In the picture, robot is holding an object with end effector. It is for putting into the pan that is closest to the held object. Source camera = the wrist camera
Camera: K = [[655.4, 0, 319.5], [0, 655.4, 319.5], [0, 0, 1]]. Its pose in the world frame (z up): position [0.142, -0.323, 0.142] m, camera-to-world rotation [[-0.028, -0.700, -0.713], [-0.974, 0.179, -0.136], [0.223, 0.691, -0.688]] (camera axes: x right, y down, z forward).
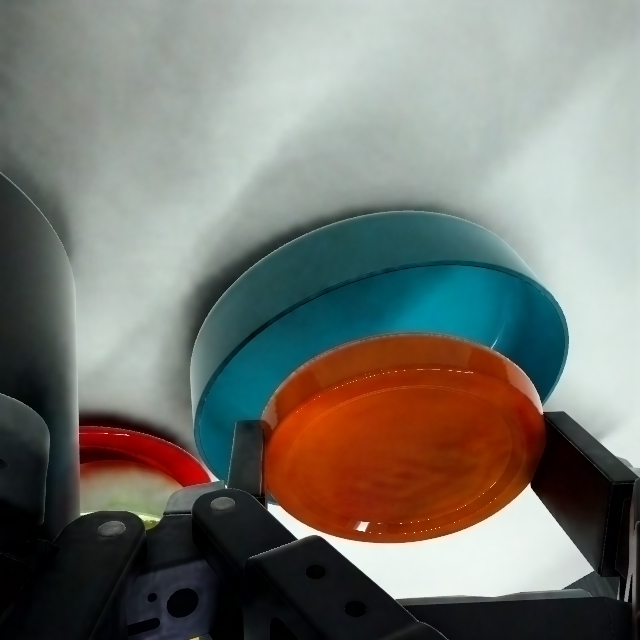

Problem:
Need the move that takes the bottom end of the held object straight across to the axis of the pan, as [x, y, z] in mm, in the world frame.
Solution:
[-19.6, -5.0, 0.0]
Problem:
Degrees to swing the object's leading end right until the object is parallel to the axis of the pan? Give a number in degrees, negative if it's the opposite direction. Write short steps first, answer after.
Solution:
Leading end at (396, 431)
10 mm back along its center line: (402, 464)
If it were straight, that would be at (408, 464)
The difference has a component of 5.3 px left
At about 4.09 px/mm, that's 5.3 / 4.09 = 1.3 mm
Its back end leans asin(1.3 / 10) = 7° that way, so its leading end points right
Answer: -7
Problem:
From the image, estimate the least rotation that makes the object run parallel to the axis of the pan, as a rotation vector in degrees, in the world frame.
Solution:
[9, -4, 0]
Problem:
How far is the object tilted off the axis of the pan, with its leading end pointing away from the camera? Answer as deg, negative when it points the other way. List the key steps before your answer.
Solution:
If it were straight, the object would be seen about 58° from end-on
It's seen about 52° from end-on
Its back end leans 58 - 52 = 6° closer to the camera, so its leading end points farther from the camera
Answer: 6
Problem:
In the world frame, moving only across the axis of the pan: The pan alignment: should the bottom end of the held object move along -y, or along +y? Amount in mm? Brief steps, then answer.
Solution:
Move right ≈ -0.1 mm, along [0.25, -0.97, 0.00]
Move farther from the camera ≈ 20.3 mm, along [-0.97, -0.25, 0.00]
y: -0.1 × -0.97 + 20.3 × -0.25 = -5.0 mm
Answer: -y, 5.0 mm
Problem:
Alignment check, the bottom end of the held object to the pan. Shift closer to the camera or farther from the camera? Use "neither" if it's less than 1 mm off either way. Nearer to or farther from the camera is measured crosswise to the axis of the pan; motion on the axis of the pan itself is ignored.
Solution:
farther
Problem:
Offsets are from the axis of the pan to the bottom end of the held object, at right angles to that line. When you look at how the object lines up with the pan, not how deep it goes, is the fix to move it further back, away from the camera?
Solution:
Yes
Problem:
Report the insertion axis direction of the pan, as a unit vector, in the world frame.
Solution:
[0.00, 0.00, -1.00]
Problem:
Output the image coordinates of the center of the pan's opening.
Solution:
(386, 407)
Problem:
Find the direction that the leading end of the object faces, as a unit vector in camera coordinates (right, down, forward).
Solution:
[-0.07, -0.66, 0.75]
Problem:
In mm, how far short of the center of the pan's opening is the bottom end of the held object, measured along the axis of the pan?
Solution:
22.0 mm
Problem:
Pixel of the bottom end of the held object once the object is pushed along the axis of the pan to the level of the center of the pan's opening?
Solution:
(372, 367)
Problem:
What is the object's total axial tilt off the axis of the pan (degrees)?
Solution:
10°
